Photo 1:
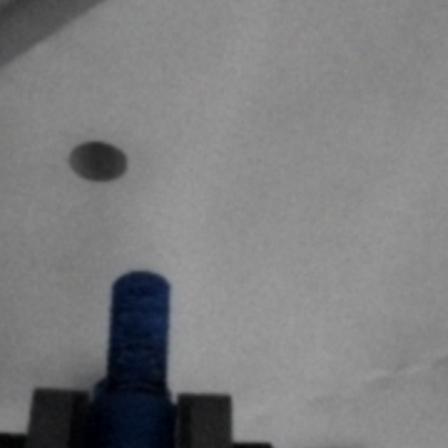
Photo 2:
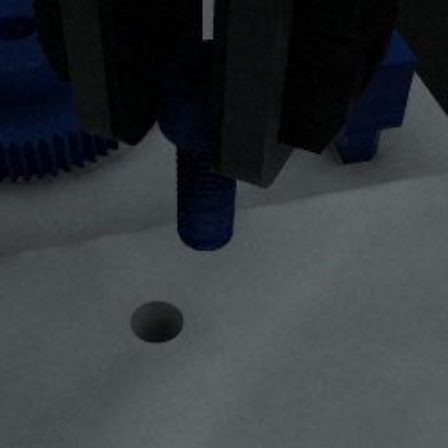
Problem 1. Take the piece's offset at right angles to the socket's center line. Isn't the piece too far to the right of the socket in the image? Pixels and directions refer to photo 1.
Yes
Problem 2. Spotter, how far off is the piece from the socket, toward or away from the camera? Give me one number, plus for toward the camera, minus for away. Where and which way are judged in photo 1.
+2 mm
